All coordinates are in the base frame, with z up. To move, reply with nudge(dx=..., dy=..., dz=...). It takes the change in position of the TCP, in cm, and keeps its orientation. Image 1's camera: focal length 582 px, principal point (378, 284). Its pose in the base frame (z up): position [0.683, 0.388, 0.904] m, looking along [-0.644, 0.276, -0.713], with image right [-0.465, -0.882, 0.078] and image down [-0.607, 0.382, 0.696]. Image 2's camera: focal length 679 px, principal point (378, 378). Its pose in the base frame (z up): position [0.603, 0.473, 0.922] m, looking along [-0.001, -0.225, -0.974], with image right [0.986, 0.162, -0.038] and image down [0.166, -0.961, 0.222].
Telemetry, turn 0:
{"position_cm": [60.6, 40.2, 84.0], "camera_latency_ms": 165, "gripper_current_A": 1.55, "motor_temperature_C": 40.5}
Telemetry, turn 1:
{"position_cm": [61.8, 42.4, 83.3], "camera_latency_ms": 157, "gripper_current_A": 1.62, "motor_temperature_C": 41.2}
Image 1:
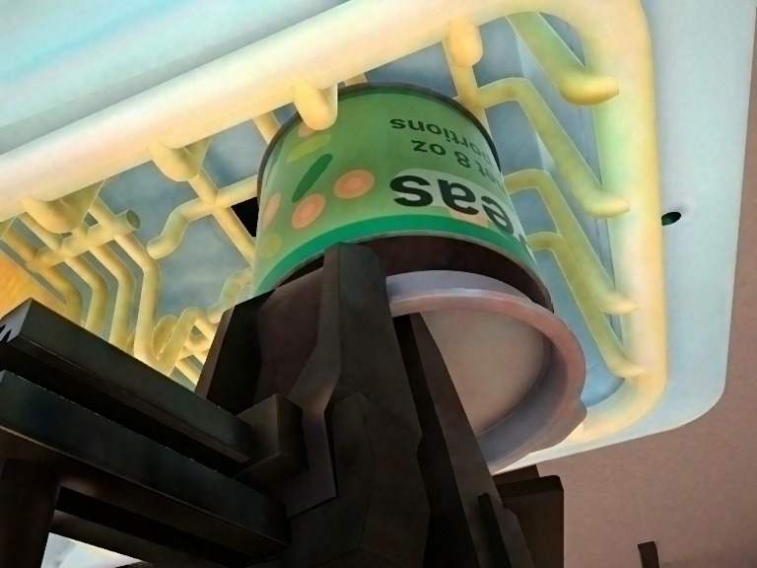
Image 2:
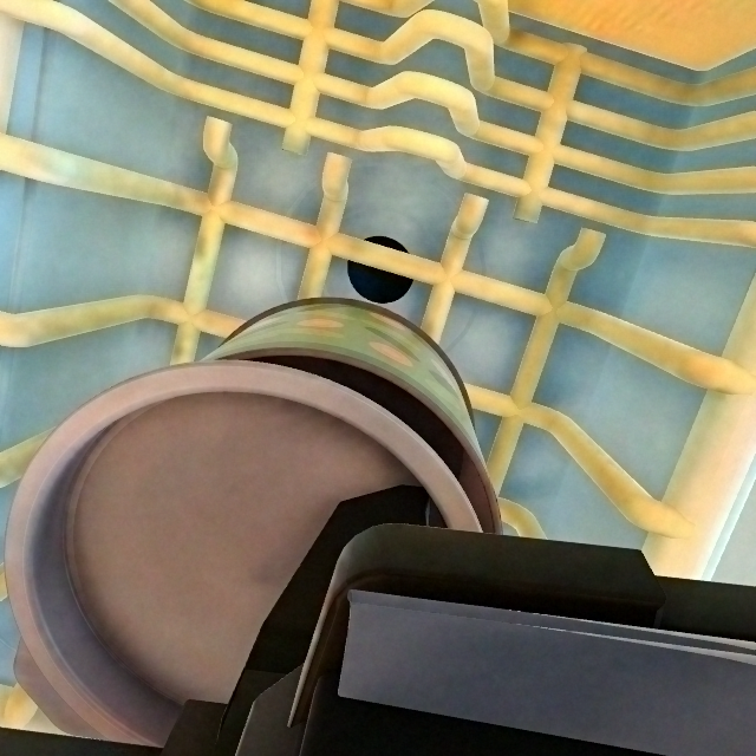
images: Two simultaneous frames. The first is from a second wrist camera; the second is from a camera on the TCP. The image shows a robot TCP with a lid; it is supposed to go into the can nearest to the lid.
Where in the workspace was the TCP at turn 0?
[60.6, 40.2, 84.0]
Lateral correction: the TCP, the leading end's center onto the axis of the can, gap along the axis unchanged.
nudge(dx=0.4, dy=0.0, dz=0.0)
